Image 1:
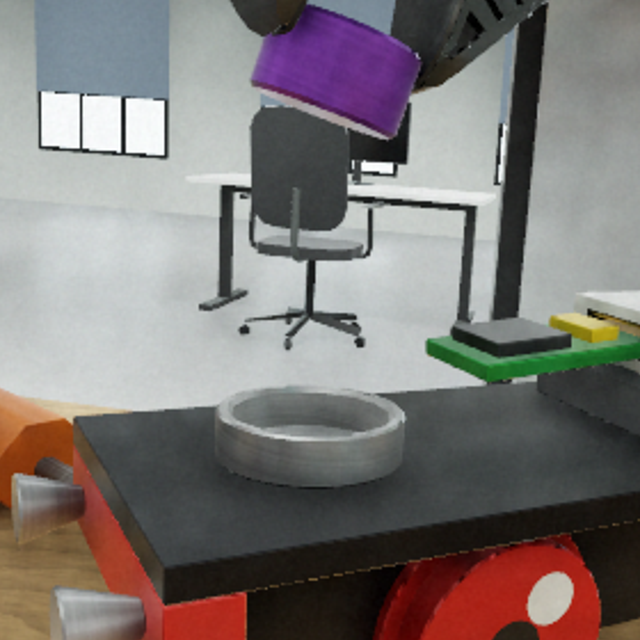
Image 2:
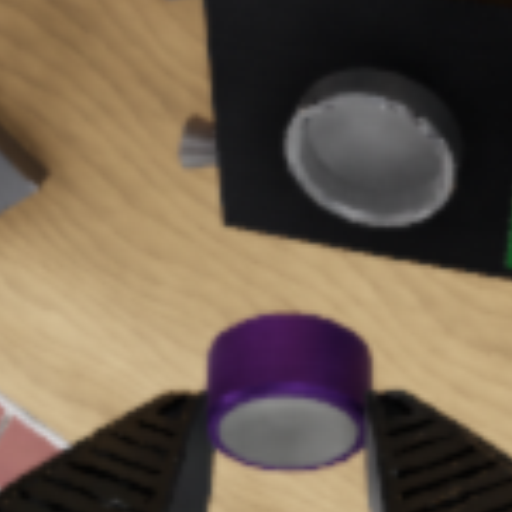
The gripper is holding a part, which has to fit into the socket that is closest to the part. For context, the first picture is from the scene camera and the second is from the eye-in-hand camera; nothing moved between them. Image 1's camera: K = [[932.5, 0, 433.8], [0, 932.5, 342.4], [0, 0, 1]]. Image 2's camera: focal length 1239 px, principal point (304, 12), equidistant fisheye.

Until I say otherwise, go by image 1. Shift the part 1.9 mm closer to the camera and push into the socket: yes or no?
No. Swing the part's tail end 16 degrees left and 3 degrees closer to the camera, pivoting on its leading end. Then make that move, and push it straight in.

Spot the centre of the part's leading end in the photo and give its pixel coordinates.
(321, 114)

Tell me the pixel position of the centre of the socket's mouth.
(312, 409)

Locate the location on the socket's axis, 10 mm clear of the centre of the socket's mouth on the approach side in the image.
(315, 330)

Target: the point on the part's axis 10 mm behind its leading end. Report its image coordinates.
(350, 30)

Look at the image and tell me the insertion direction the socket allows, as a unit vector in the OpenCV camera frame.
[-0.07, 0.97, 0.21]

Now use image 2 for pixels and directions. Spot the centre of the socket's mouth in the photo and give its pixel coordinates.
(368, 163)

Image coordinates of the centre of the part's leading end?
(289, 357)

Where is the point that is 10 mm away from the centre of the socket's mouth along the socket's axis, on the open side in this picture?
(348, 215)

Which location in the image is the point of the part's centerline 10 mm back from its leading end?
(288, 433)

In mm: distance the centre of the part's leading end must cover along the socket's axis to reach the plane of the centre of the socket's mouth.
35.4 mm

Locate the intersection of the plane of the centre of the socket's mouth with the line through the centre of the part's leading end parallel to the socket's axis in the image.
(371, 153)

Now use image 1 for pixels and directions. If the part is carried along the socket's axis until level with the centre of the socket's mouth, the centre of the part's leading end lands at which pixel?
(309, 404)
